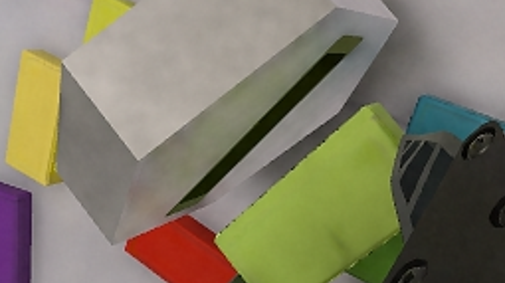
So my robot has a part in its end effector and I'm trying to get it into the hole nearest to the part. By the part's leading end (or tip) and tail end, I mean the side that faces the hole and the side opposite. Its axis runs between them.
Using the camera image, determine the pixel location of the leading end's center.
x=290, y=173
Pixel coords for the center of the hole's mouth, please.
x=258, y=133
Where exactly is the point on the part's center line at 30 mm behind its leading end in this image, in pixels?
x=357, y=258
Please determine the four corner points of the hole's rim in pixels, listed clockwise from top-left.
x=327, y=52, x=347, y=53, x=205, y=194, x=177, y=205
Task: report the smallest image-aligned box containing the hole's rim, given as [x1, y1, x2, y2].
[177, 52, 347, 205]
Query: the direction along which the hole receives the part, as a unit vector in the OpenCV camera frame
[-0.62, -0.78, 0.10]
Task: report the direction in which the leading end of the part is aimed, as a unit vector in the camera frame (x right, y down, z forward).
[-0.62, -0.78, 0.08]
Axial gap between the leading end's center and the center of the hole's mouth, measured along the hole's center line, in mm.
15.3 mm
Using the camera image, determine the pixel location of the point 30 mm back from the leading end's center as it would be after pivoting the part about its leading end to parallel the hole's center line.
x=358, y=257
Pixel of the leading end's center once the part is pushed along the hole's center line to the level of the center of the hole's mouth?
x=256, y=131
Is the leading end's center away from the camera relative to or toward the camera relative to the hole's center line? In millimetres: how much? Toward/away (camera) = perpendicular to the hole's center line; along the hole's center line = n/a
Can't tell exactly from this view: probably between 8.0 mm toward and 4.0 mm away. I'd look again from closer, or from another side.
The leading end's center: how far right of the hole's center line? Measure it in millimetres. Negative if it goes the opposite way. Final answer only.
-0.1
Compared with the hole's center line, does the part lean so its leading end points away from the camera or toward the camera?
Toward
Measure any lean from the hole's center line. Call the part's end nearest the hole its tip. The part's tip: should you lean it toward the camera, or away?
away
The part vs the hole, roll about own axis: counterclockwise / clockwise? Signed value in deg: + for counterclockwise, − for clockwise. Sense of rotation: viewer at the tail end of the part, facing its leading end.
-1
